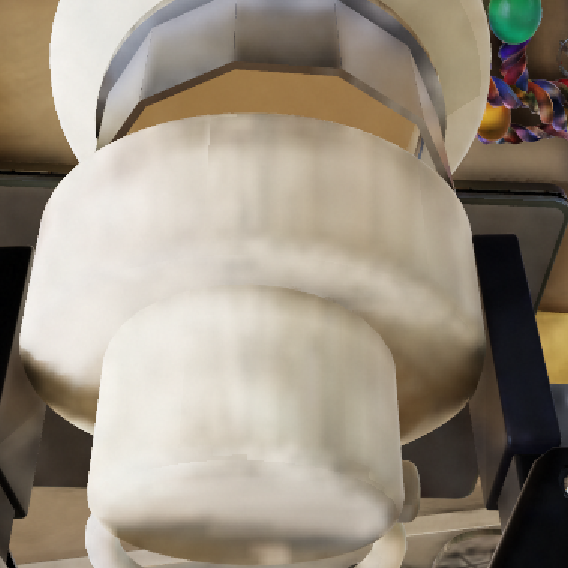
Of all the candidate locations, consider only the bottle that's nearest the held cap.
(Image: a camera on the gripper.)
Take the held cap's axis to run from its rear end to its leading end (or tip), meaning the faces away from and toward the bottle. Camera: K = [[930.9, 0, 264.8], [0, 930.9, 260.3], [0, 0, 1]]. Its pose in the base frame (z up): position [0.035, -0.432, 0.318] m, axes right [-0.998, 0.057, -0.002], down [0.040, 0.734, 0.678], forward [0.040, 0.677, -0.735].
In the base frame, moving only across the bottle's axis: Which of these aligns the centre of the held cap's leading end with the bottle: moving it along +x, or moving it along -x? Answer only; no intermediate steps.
-x

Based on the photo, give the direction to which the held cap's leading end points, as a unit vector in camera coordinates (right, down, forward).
[0.01, -0.83, 0.56]

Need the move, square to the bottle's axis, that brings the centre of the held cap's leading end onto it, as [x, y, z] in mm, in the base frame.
[-2.5, 0.6, 0.0]

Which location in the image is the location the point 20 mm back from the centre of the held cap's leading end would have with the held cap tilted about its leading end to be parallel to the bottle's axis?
x=254, y=344

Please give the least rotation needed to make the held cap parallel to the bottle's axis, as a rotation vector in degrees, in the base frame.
[13, -1, 0]

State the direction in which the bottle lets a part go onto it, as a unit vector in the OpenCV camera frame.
[0.00, -0.68, 0.74]

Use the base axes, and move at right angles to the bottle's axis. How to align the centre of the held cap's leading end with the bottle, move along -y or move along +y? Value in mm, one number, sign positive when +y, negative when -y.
0.6

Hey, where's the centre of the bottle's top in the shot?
x=271, y=220

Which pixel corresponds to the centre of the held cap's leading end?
x=256, y=255

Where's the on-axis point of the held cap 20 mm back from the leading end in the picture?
x=253, y=361

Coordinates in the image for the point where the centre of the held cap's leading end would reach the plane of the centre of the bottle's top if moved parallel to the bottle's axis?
x=256, y=218

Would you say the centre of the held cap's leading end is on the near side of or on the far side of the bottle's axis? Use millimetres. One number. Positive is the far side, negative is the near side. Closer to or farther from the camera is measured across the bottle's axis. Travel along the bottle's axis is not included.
-0.5

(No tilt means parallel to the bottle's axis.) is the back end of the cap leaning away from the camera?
yes

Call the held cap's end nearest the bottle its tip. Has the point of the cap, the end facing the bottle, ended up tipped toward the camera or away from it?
Toward the camera
